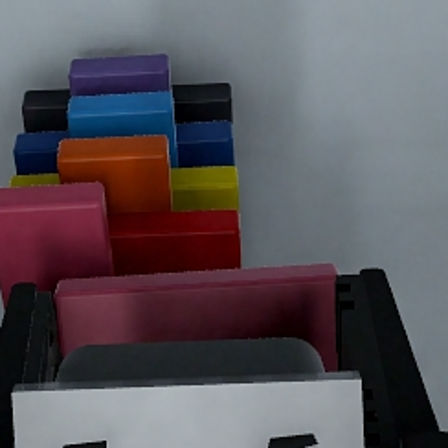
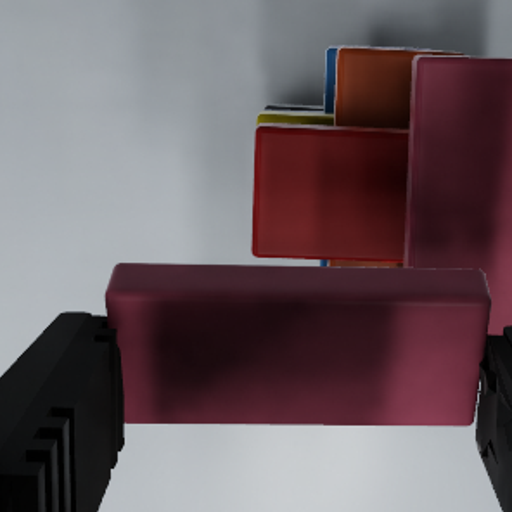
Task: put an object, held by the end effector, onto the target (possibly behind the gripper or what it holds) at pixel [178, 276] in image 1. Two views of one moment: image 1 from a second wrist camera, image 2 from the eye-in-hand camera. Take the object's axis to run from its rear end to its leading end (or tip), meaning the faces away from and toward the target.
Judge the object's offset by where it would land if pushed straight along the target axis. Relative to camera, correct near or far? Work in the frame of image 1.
Far
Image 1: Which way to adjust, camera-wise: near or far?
Far.
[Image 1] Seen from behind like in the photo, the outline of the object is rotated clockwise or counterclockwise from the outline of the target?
counterclockwise
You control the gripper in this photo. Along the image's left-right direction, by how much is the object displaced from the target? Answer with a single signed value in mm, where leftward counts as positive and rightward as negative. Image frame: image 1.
-3.6 mm
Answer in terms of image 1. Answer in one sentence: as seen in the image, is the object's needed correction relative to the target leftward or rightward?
Its needed correction is leftward.
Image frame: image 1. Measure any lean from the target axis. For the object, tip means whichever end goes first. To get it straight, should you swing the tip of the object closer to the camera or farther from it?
closer
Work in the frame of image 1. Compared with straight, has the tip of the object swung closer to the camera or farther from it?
farther
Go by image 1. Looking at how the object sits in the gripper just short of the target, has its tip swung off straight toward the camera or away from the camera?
Its tip has swung 19° away from the camera.
